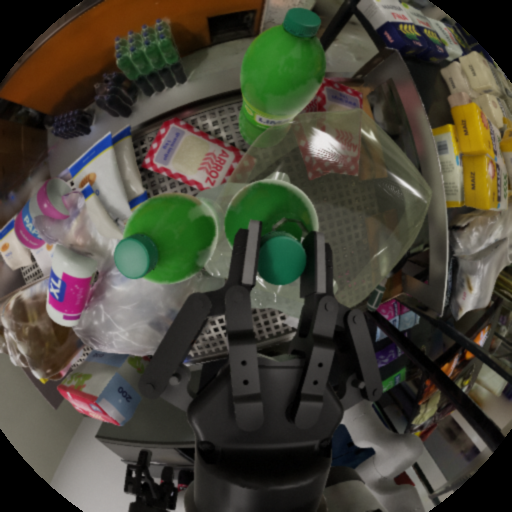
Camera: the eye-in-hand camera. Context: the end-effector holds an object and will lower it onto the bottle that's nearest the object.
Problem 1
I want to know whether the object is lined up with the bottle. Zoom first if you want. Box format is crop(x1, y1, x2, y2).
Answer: crop(220, 170, 350, 300)
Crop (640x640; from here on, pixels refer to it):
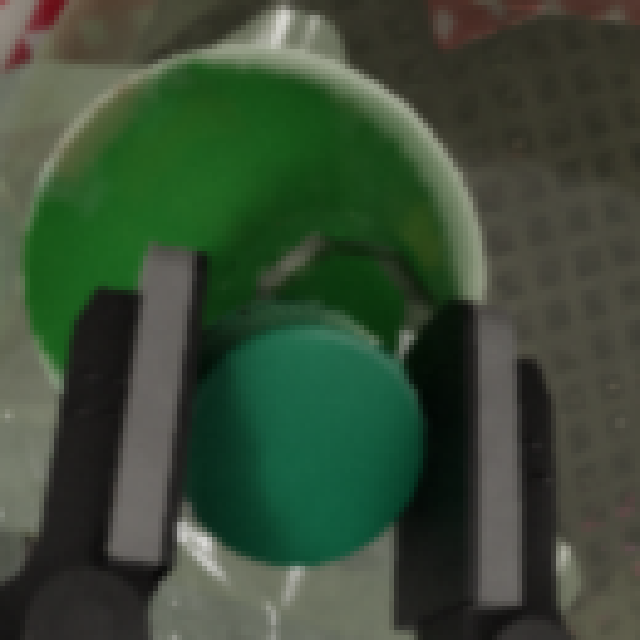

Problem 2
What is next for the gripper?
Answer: Move the object 1.06 cm right and 1.00 cm toward the top of the picture. Then slide it straight on.

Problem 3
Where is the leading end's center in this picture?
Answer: [281, 416]

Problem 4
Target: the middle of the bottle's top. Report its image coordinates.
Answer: [353, 334]

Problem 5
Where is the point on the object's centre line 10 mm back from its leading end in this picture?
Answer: [295, 437]

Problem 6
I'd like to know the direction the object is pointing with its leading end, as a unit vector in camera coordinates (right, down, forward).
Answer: [-0.07, -0.26, 0.96]

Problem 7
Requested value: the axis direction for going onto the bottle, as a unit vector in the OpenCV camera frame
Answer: [-0.09, -0.23, 0.97]

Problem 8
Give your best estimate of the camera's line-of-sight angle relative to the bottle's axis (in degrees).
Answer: 16.9

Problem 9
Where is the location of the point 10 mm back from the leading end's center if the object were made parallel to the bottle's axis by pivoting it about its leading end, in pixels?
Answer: [296, 434]
